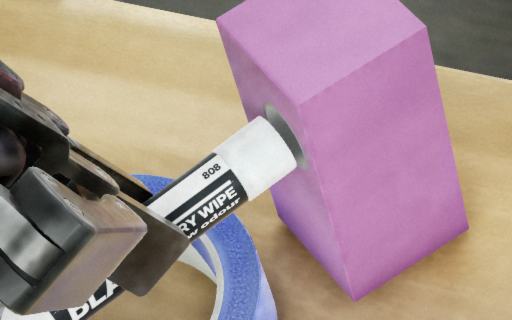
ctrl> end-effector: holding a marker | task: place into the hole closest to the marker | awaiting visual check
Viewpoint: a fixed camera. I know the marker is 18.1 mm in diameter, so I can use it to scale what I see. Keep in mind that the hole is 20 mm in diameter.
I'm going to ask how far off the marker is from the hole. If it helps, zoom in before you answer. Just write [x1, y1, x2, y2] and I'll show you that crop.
[90, 0, 330, 240]
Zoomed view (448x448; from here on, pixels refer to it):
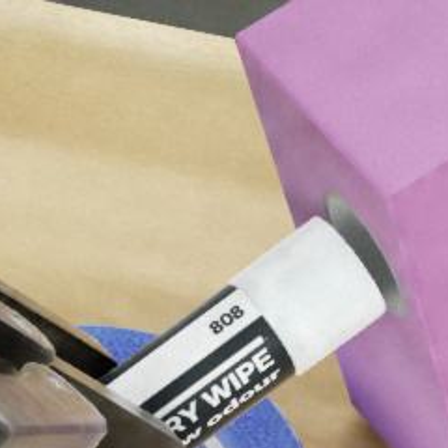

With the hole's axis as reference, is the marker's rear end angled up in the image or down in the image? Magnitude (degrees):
5 degrees down

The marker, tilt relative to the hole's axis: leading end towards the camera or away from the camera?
towards

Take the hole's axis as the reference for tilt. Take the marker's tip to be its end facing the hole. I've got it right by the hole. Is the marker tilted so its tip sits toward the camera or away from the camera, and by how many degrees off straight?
Tip toward the camera, 3°

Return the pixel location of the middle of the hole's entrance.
[364, 253]

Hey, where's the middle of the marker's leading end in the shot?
[350, 263]

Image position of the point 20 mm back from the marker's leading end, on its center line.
[246, 341]

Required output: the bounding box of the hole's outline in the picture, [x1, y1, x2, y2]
[327, 197, 401, 309]

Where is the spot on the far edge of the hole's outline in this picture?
[351, 261]

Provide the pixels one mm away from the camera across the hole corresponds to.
1.5

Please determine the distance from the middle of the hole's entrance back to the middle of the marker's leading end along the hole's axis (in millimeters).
2.6

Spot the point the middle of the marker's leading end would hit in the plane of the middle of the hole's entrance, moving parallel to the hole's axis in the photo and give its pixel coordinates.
[364, 255]

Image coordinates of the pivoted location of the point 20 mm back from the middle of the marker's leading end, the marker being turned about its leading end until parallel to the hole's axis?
[241, 331]
